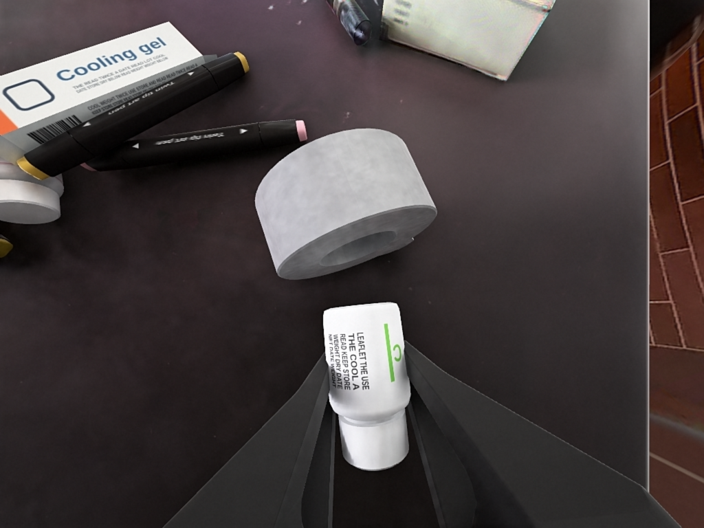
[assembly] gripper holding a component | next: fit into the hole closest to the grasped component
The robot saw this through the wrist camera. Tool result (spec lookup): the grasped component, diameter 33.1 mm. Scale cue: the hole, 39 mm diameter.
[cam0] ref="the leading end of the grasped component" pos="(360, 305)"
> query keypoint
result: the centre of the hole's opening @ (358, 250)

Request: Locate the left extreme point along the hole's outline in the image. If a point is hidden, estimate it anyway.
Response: (320, 265)

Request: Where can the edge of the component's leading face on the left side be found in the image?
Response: (324, 309)

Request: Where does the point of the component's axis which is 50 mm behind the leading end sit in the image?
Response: (373, 432)

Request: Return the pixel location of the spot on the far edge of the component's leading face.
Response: (361, 306)

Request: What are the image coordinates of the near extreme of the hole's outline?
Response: (356, 239)

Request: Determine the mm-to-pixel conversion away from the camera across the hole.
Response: 0.5

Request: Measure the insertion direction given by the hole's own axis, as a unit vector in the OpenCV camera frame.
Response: [-0.35, -0.92, 0.17]

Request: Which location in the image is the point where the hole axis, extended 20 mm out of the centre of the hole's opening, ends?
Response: (374, 289)

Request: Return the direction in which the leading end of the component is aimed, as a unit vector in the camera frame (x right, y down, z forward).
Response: [-0.10, -0.97, 0.20]

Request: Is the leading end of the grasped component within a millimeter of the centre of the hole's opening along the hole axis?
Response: No

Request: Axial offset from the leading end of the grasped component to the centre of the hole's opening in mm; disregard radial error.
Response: 24.5 mm

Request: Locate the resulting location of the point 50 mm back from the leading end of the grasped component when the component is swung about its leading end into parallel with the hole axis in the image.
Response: (405, 423)

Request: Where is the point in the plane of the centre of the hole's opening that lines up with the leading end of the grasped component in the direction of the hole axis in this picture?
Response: (340, 254)

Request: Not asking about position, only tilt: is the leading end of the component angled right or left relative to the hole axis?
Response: Right

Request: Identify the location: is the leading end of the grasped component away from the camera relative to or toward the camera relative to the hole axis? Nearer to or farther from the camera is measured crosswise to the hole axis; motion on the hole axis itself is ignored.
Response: Toward

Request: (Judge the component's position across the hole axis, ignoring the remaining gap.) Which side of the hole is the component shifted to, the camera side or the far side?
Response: The camera side, 4.6 mm.

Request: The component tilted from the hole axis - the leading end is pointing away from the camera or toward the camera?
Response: Away

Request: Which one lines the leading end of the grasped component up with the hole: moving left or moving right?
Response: Right

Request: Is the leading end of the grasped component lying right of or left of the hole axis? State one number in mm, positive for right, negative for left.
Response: -8.5
